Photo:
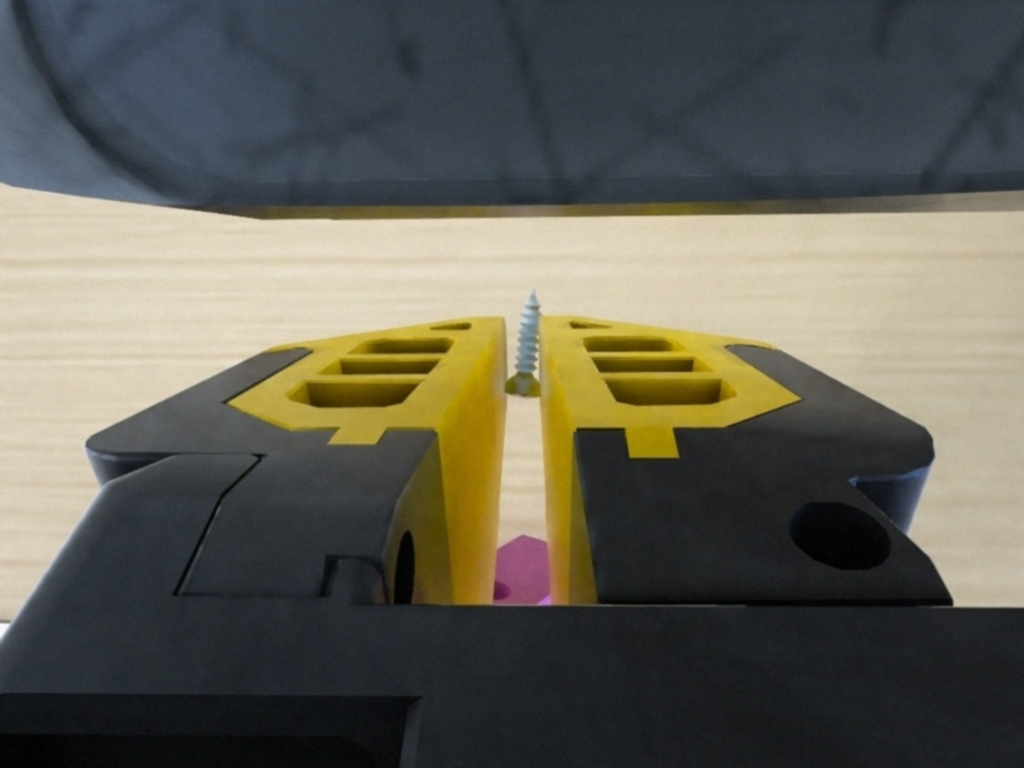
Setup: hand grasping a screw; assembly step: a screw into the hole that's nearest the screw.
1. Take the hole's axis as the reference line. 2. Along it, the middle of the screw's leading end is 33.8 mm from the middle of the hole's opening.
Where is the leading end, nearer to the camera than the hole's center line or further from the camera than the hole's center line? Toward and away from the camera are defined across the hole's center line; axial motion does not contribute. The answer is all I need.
nearer
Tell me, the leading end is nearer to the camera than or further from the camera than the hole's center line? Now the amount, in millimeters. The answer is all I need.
nearer, 4.9 mm
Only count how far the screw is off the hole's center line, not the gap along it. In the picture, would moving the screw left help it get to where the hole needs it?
Yes
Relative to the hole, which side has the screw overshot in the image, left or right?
Right
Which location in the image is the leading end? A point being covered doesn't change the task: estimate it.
(522, 395)
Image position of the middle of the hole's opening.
(488, 589)
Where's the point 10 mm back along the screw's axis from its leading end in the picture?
(529, 330)
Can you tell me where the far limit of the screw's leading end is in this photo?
(522, 391)
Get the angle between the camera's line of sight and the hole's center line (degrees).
66 degrees
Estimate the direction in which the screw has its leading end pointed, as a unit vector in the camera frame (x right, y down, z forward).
[-0.11, 0.98, 0.17]
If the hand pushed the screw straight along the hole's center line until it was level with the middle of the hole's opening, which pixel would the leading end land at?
(496, 603)
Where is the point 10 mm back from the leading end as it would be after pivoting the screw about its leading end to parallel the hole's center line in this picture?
(530, 330)
